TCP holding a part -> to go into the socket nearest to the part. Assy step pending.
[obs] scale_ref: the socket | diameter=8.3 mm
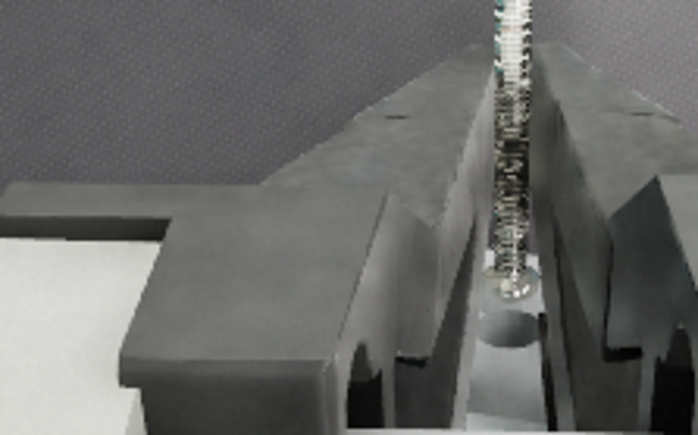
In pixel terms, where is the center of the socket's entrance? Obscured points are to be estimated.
(509, 329)

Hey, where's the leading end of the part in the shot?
(510, 294)

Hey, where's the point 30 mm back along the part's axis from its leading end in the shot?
(513, 58)

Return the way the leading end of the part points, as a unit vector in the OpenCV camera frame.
[-0.02, 0.89, 0.46]

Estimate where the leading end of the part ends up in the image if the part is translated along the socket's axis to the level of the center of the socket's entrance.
(509, 311)

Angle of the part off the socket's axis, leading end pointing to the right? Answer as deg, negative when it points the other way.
0

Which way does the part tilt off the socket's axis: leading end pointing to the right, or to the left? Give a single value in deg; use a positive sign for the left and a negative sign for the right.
0

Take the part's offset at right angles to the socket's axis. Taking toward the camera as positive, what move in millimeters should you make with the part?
4.0 mm

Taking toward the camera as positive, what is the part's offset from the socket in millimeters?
-4.0 mm
